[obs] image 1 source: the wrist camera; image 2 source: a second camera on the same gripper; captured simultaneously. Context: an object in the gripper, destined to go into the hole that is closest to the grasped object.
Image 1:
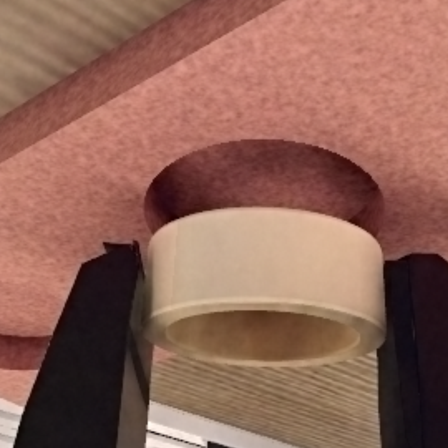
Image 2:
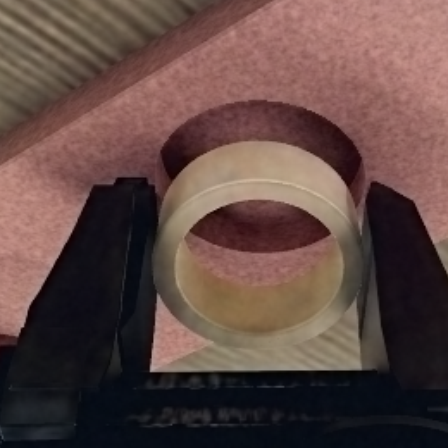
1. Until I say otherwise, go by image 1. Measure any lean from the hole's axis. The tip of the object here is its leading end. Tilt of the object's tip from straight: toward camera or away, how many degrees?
Toward, 11.4°
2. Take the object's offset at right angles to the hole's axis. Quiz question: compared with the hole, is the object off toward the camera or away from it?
Toward it
